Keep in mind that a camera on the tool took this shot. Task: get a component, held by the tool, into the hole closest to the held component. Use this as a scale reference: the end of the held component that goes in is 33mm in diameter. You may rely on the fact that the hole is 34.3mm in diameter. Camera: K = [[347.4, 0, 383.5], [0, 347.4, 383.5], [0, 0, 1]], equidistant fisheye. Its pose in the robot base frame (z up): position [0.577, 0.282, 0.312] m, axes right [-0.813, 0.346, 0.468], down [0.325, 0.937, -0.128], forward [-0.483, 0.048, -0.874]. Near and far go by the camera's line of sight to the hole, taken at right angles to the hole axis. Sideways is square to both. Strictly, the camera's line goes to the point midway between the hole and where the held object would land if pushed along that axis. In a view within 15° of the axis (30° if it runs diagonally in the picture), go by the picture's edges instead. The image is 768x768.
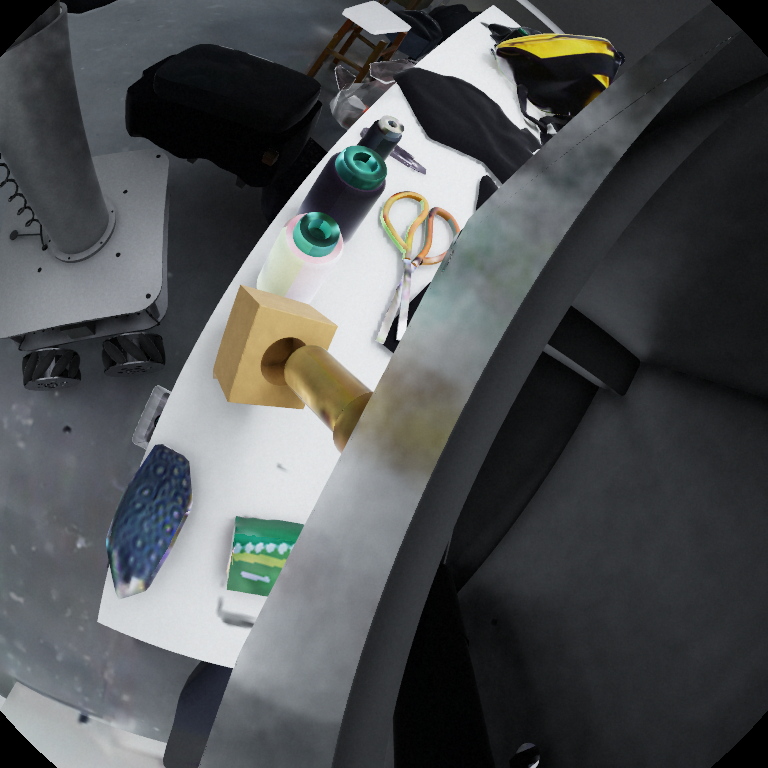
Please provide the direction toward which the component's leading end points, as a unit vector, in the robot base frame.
[-0.03, -0.56, -0.83]

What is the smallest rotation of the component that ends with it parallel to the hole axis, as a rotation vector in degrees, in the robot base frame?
[-5, -1, 1]

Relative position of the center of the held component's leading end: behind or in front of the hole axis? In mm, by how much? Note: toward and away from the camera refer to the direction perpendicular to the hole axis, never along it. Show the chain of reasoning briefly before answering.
Leading end at [307, 368], hole at [285, 362]
Gap along the axis ≈ 9.0 mm
Pushed straight in, it lands at [301, 361]
Its miss has a component of 10.3 px away from the viewer
Scale that way ≈ 1.24 px/mm
Offset = 10.3 / 1.24 = 8.3 mm
Final answer: 8.3 mm behind

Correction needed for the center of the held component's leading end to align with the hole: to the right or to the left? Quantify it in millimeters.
7.7 mm left

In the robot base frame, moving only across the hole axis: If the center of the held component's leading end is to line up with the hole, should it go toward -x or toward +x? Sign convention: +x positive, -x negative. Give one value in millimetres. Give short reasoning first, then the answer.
Move to the right ≈ -7.7 mm, along [-0.88, -0.37, 0.29]
Move away from the viewer ≈ -8.3 mm, along [-0.47, 0.69, -0.55]
x: -7.7 × -0.88 + -8.3 × -0.47 = 10.7 mm
Final answer: +10.7

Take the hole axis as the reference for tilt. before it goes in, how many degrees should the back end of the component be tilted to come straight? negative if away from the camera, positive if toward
-5°

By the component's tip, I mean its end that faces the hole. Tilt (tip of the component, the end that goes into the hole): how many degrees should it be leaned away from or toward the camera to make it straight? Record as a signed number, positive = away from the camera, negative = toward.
-5°

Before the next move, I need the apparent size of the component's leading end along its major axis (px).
50

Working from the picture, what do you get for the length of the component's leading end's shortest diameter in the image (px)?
42

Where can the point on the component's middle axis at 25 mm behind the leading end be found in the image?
[323, 384]

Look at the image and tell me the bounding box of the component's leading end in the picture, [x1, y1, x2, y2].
[283, 344, 329, 390]

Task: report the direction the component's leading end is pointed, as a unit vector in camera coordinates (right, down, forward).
[-0.56, -0.42, 0.71]

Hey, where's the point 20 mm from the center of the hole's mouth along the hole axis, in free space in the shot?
[298, 376]

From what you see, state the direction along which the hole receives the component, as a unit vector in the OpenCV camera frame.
[-0.58, -0.48, 0.65]
